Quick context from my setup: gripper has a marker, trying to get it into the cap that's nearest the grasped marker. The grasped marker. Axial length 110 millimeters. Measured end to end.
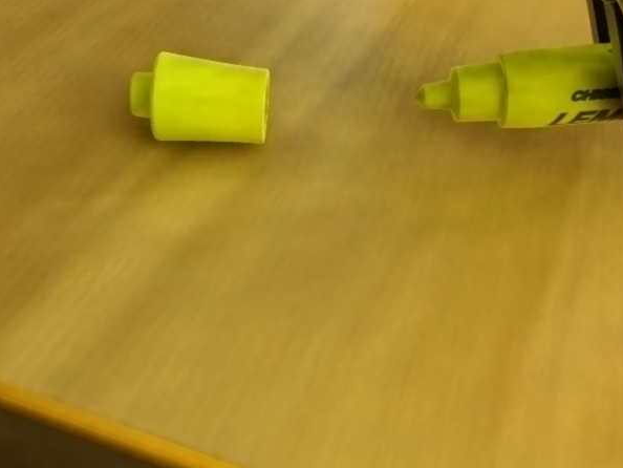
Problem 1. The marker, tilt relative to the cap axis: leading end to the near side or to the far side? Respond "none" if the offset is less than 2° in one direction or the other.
none
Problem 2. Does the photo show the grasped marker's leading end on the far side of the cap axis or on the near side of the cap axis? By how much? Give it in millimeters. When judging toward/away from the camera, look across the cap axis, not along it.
Unclear from this view: somewhere between 9.0 mm to the near side and 9.0 mm to the far side. I'd look again from closer, or from another side.
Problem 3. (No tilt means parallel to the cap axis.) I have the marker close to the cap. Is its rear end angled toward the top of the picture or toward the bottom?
Top
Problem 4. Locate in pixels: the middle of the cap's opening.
(266, 106)
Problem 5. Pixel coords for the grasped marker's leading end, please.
(414, 97)
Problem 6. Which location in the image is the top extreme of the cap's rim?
(268, 75)
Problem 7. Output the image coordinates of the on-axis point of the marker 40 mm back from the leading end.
(590, 83)
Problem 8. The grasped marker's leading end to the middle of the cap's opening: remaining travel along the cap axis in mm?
32.3 mm
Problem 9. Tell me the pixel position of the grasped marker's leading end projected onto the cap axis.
(412, 120)
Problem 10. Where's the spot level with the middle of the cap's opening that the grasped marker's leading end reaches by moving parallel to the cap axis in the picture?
(268, 83)
